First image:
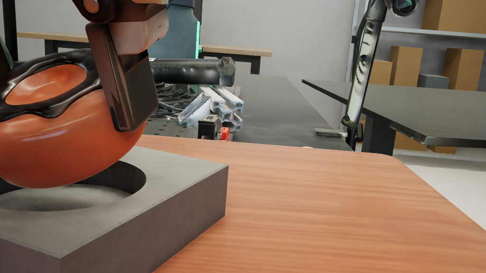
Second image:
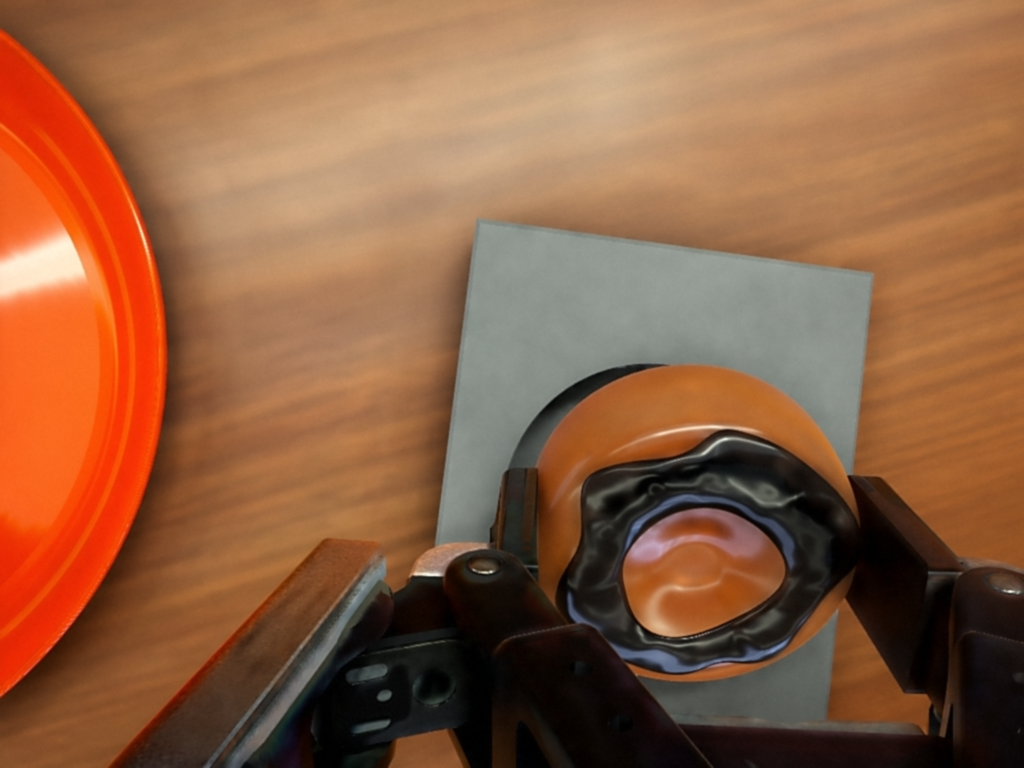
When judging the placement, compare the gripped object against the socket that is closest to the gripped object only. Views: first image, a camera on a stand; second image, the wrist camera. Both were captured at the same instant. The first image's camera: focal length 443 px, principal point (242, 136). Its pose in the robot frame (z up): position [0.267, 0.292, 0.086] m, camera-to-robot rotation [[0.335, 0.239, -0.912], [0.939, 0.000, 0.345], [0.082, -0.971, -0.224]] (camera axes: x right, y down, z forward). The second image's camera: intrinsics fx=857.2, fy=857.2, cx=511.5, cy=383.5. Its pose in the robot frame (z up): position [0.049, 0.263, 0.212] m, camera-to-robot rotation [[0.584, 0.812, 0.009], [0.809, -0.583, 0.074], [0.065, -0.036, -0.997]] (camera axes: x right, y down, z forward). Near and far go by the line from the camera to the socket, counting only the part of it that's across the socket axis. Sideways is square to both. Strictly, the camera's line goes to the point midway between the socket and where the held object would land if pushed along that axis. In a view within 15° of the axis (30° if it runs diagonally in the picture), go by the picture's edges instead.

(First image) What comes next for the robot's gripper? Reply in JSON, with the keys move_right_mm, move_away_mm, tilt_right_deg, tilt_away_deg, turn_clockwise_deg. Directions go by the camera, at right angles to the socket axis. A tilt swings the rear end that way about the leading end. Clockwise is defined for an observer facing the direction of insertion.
{"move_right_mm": -5.3, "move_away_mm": -3.2, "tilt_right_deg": 22, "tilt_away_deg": 20, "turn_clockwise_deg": 0}
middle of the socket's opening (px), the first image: (60, 178)
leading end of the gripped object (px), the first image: (75, 137)
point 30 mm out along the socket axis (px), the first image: (59, 101)
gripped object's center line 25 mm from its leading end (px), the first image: (47, 83)
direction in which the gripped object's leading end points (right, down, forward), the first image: [0.16, 0.77, 0.62]
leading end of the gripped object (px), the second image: (678, 491)
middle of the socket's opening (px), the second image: (650, 512)
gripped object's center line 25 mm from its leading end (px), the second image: (697, 571)
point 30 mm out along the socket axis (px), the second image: (687, 530)
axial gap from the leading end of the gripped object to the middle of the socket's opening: 15.3 mm
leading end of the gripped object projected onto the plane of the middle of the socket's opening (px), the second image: (660, 485)
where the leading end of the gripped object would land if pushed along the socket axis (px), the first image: (75, 174)
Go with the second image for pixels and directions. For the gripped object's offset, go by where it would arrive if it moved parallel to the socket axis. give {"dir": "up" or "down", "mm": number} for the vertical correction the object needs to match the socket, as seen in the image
{"dir": "down", "mm": 5.8}
